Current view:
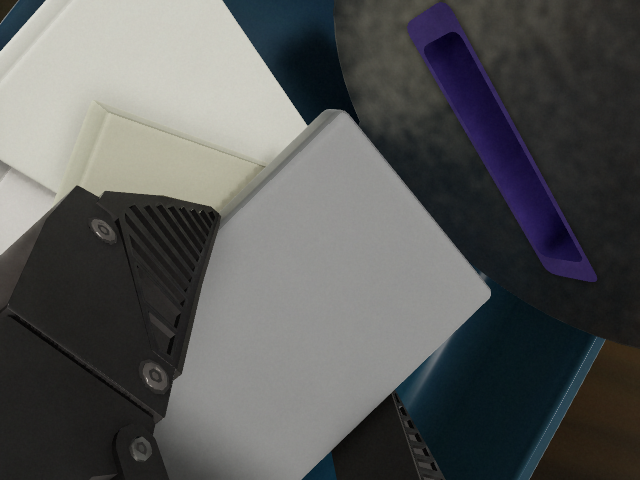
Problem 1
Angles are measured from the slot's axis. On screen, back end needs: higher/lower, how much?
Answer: Higher, 3°
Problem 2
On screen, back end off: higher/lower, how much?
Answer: Lower, 3°
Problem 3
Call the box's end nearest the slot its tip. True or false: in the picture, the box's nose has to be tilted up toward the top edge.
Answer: False
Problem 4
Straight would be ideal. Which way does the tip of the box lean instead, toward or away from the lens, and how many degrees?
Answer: Toward the lens, 12°
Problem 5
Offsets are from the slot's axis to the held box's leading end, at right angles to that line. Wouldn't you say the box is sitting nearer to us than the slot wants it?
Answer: No
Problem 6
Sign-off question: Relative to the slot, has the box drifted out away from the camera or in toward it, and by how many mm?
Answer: Out away from the camera, 8 mm
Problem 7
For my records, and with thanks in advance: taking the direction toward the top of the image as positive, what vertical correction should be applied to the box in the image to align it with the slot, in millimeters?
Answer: -7 mm
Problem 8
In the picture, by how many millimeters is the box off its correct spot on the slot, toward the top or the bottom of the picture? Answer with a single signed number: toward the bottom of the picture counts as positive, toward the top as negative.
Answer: -7 mm
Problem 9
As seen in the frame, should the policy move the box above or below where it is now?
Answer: Below
